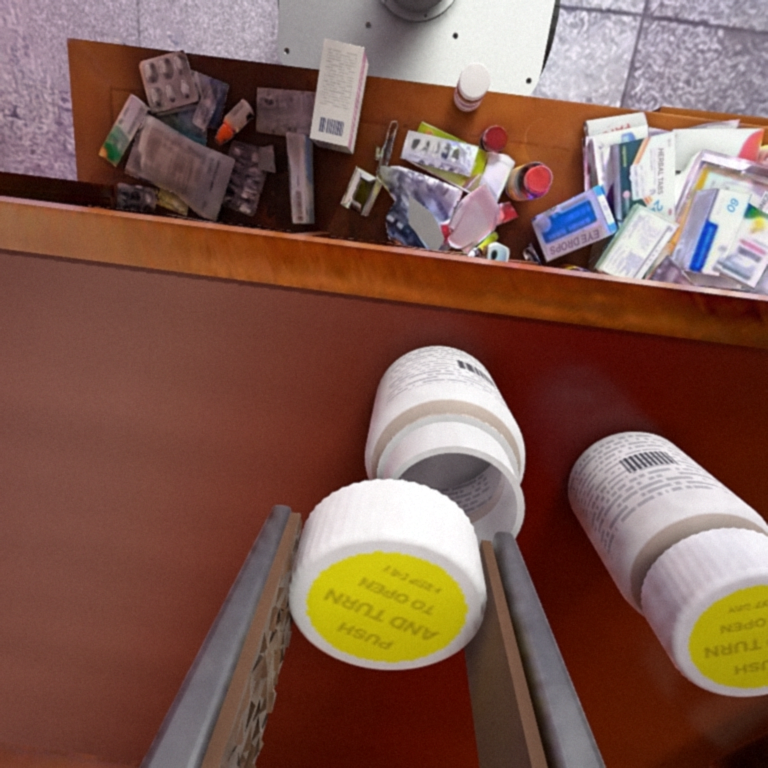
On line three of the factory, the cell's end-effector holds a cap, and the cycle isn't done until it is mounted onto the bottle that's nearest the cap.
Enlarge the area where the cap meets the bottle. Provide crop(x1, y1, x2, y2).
crop(200, 298, 670, 768)
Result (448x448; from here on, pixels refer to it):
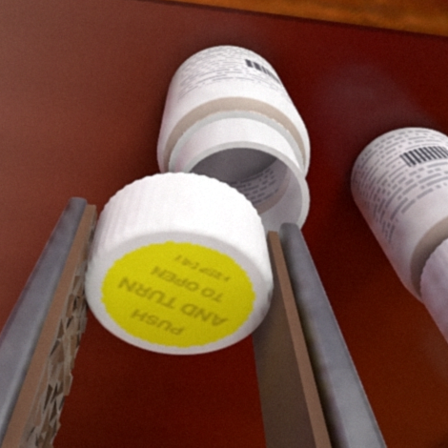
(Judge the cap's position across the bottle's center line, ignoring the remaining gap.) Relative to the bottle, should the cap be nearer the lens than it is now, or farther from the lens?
Nearer
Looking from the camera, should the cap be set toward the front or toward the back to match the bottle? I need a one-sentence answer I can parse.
It should be set toward the front.
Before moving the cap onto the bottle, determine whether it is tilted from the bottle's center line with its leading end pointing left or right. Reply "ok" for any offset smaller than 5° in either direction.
ok
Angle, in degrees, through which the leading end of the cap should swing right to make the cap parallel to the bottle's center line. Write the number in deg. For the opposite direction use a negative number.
0
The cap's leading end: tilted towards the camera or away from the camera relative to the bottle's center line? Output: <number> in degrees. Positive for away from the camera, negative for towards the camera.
-8
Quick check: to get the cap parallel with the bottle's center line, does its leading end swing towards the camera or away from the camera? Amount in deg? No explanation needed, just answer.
8° away
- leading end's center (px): [179, 239]
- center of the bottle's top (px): [240, 203]
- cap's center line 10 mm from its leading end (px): [178, 277]
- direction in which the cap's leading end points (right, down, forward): [0.04, -0.44, 0.89]
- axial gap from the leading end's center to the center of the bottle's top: 4.7 mm
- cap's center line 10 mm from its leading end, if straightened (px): [177, 271]
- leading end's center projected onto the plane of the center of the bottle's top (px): [180, 227]
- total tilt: 8°
